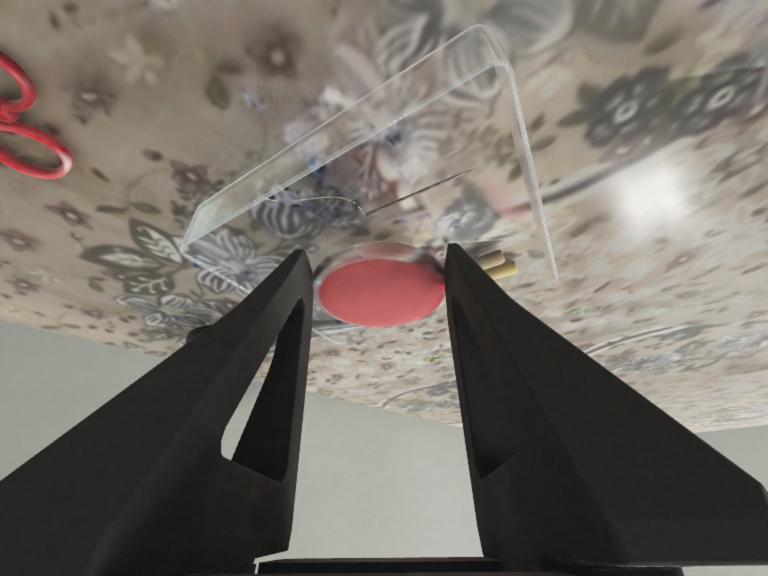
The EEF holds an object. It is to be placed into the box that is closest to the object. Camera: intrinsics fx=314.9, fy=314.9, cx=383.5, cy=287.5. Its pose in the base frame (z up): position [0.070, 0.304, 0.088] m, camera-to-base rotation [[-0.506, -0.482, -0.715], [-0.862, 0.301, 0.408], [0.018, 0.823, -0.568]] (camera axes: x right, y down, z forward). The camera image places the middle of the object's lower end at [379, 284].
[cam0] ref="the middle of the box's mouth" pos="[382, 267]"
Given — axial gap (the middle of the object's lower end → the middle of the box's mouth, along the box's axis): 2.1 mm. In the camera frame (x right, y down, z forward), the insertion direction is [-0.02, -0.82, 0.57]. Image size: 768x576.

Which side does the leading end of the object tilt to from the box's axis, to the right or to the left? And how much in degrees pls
1° left

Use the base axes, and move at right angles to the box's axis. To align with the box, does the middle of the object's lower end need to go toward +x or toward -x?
+x

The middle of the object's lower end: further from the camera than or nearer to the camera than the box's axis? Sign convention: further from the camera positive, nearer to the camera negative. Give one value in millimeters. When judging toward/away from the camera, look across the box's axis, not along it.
7

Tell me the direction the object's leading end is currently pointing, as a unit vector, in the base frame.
[0.01, 0.00, -1.00]

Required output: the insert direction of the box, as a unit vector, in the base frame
[0.00, 0.00, -1.00]

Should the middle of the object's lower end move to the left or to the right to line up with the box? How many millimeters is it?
1 mm right

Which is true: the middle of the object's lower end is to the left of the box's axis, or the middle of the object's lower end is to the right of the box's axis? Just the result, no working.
Left

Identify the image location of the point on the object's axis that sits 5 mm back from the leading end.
[379, 296]

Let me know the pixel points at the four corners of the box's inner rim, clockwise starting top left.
[177, 250], [505, 58], [556, 281], [337, 344]

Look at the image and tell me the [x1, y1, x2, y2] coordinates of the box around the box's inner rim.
[177, 58, 556, 344]

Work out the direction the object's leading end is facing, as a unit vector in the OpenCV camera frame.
[-0.03, -0.83, 0.56]

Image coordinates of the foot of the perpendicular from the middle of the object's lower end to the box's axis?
[382, 272]

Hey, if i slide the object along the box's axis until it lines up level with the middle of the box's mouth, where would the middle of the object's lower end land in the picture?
[379, 279]
